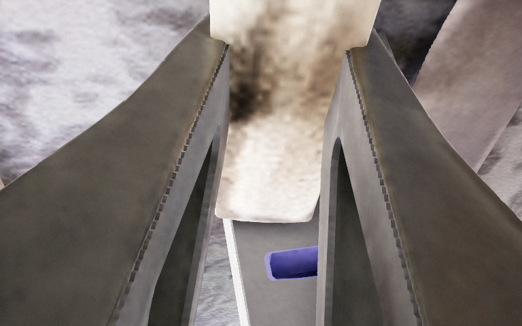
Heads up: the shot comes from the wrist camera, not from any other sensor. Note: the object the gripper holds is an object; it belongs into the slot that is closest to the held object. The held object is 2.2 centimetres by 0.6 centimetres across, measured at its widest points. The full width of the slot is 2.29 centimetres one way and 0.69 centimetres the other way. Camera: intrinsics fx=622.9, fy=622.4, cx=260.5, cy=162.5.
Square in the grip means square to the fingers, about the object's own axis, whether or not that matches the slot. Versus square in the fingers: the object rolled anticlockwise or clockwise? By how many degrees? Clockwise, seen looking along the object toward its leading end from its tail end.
3.4° anticlockwise
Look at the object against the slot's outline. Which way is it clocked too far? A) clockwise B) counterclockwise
A
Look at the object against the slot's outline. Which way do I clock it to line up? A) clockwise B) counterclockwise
B
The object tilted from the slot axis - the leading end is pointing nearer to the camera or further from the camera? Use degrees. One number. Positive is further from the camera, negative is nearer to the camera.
3.6
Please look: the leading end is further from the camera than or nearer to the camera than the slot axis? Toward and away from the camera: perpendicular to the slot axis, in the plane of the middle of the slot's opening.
Further
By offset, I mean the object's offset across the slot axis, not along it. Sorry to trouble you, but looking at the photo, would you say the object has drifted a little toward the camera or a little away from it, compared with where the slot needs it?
away
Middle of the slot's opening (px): (319,260)
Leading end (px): (263,210)
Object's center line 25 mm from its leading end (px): (271,157)
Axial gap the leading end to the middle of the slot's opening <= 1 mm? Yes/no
No
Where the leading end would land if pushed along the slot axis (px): (262,219)
